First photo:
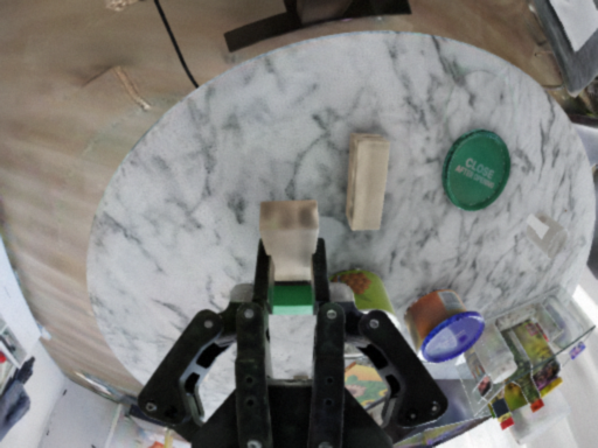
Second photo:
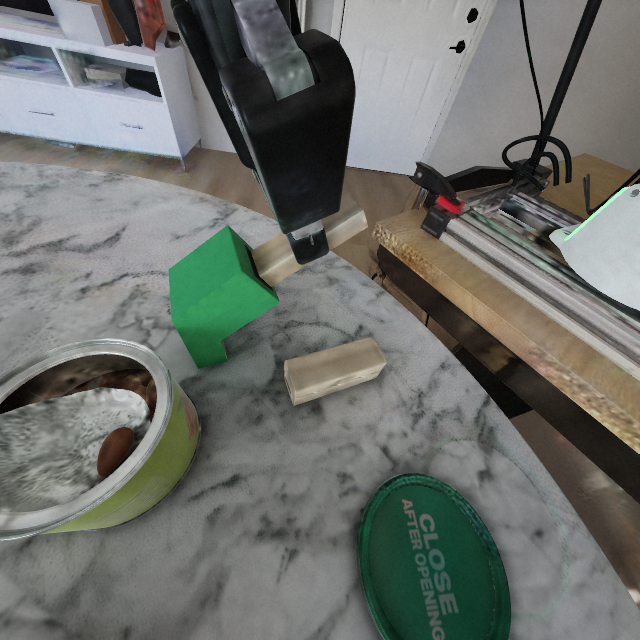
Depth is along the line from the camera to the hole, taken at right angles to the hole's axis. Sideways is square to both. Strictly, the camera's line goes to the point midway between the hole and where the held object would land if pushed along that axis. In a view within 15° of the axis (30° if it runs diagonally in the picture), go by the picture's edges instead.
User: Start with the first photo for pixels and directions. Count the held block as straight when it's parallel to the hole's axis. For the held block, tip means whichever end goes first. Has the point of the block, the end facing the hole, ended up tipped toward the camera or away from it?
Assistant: Toward the camera

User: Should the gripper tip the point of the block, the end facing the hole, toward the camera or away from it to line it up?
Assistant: Away from it

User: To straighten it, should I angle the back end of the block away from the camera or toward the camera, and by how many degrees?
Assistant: Toward the camera, 3 degrees

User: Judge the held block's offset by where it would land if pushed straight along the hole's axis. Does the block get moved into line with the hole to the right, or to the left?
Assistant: left

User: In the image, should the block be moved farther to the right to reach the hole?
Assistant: No

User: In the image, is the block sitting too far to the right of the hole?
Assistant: Yes
